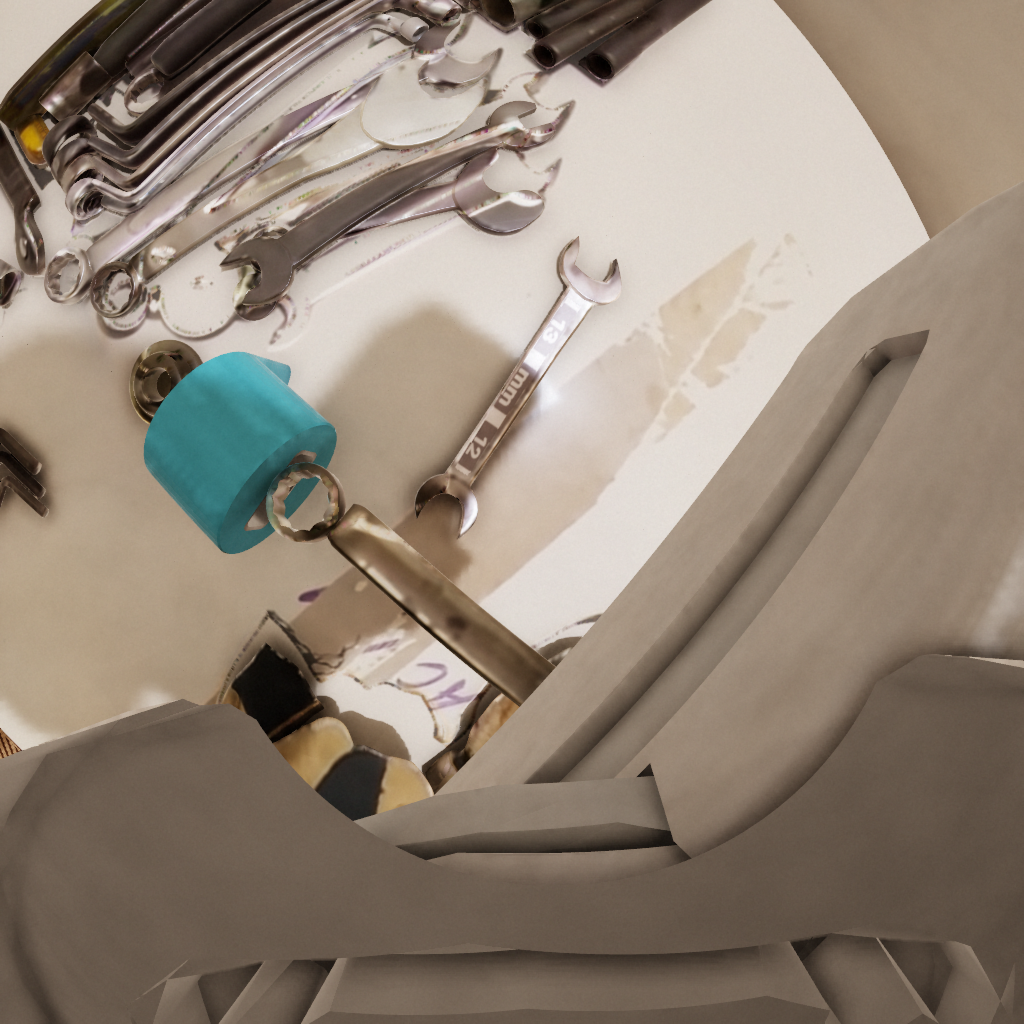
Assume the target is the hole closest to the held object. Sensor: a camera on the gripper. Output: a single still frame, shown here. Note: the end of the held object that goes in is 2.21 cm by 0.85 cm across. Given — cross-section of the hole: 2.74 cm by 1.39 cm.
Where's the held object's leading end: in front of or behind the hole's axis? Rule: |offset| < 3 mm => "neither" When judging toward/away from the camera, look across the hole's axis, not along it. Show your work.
Leading end at (278, 479), hole at (280, 491)
Gap along the axis ≈ 0.4 mm
Pushed straight in, it lands at (277, 478)
Its miss has a component of 10.7 px toward the viewer
Scale that way ≈ 1.19 px/mm
Offset = 10.7 / 1.19 = 9.0 mm
Answer: in front
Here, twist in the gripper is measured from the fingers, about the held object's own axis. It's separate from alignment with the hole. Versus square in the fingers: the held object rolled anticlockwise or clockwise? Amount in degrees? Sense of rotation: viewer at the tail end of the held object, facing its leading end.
clockwise, 8°
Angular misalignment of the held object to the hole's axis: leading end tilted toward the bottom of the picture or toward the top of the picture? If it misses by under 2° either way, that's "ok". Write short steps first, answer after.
Leading end at (278, 479)
50 mm back along its center line: (410, 595)
If it were straight, that would be at (410, 597)
The difference has a component of 0.8 px toward the top of the picture
At about 3.73 px/mm, that's 0.8 / 3.73 = 0.2 mm
Its tail end leans asin(0.2 / 50) = 0° that way
Answer: ok
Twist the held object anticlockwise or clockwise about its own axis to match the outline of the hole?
anticlockwise
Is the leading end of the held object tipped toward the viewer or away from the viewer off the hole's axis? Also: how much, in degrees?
away, 5°
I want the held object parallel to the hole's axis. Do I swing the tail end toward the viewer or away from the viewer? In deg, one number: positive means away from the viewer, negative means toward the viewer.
5
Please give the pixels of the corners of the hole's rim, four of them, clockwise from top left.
(297, 453), (315, 457), (265, 525), (244, 527)
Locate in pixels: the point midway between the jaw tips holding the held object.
(565, 704)
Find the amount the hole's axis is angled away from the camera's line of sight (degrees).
70°
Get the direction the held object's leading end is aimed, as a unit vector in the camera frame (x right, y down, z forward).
[-0.78, -0.62, 0.06]
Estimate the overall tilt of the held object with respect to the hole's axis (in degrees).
5°
